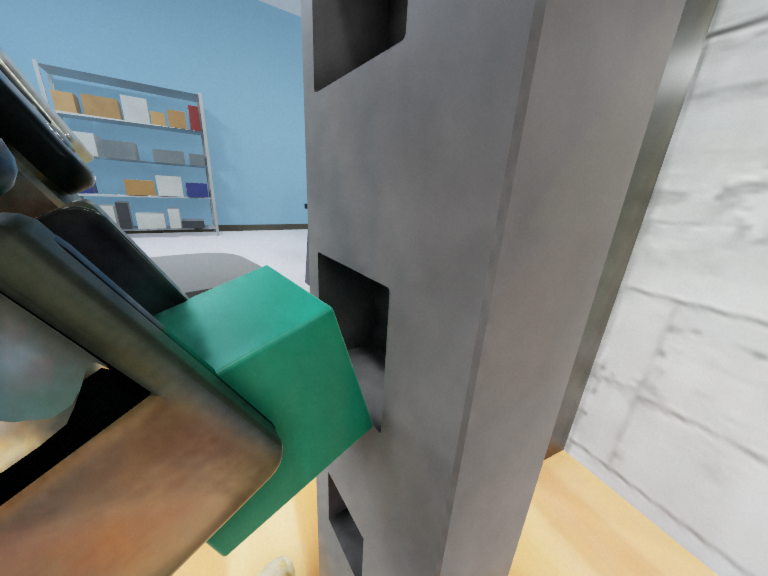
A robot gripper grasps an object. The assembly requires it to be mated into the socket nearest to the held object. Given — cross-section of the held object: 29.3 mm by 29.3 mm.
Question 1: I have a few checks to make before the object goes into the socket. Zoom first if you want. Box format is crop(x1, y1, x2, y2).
crop(200, 160, 490, 450)
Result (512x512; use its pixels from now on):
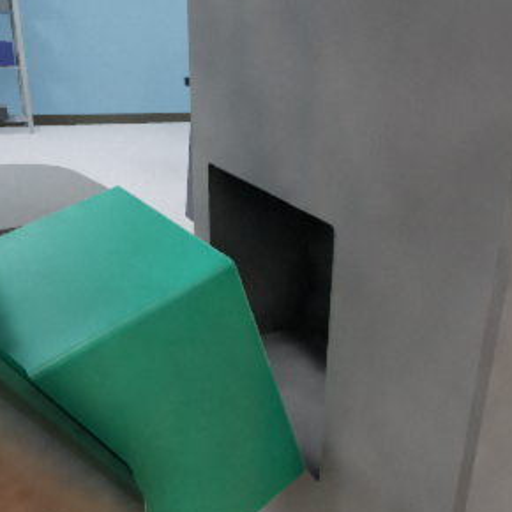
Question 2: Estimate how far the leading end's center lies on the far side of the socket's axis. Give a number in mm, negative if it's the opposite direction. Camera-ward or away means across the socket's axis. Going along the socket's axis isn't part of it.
-0.3
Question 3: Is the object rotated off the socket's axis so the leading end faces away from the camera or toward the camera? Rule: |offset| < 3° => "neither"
Toward
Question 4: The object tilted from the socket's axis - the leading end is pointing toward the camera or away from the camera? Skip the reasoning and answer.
Toward
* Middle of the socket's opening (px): (257,305)
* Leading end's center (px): (208,318)
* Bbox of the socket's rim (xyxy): [207, 161, 335, 484]
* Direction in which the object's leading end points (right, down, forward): [0.75, -0.45, 0.48]
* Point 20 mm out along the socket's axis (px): (86,349)
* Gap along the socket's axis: 6.6 mm
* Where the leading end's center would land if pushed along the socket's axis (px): (258,306)
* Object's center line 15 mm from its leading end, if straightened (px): (70,354)
